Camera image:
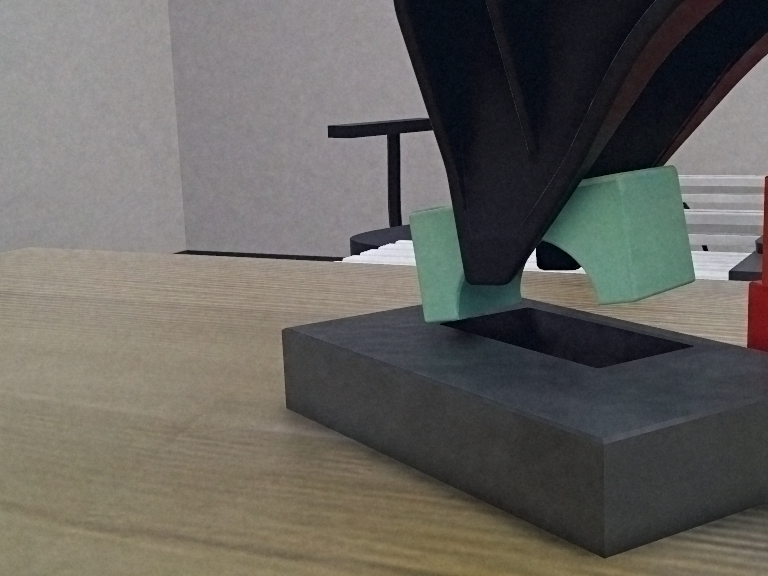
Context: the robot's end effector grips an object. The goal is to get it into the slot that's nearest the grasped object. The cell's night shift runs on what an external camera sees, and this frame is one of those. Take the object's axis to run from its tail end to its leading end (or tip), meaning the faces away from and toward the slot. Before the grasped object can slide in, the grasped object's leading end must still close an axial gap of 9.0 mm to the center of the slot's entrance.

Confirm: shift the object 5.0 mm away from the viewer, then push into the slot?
No. Tilt the object's tail end 9° to the right and 7° toward the viewer, pivoting on its leading end. Roll it 18° clockwise, as seen from its tail end. Then make that move, and guide it straight in.
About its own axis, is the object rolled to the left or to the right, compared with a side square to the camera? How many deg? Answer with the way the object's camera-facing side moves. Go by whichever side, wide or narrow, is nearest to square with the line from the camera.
32° left
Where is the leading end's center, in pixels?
[556, 303]
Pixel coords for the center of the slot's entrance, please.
[559, 334]
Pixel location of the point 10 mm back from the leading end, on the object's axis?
[550, 263]
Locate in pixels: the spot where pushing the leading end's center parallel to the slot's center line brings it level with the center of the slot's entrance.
[557, 339]
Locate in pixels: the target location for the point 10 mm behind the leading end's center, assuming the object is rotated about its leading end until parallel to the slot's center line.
[556, 263]
